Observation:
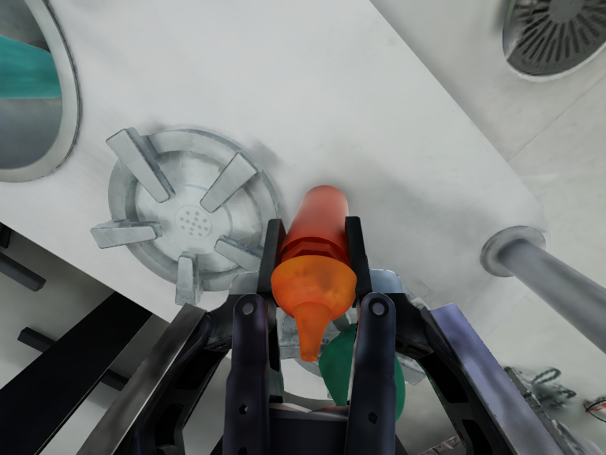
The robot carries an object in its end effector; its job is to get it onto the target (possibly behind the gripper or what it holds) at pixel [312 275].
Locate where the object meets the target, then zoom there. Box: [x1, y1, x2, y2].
[250, 200, 410, 360]
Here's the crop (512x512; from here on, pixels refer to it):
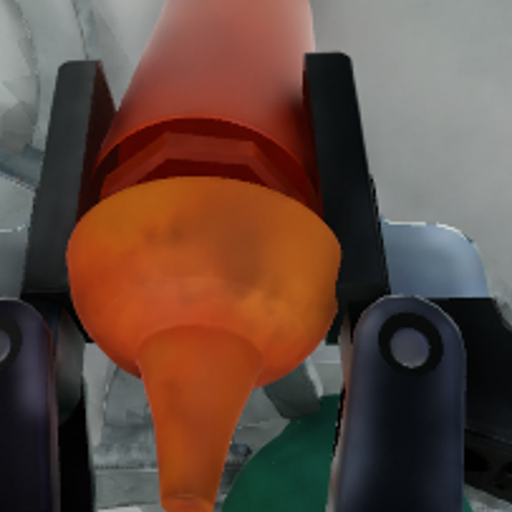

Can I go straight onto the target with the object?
No. Tilt the object's tail end 16° towards the camera, pivoting on its leading end. Then guide it straight on.
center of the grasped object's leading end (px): (204, 268)
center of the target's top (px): (200, 241)
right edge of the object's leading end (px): (342, 273)
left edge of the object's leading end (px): (67, 262)
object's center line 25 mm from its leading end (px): (201, 466)
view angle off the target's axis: 36°
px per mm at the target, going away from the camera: 6.1
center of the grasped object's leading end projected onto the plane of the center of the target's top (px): (205, 243)
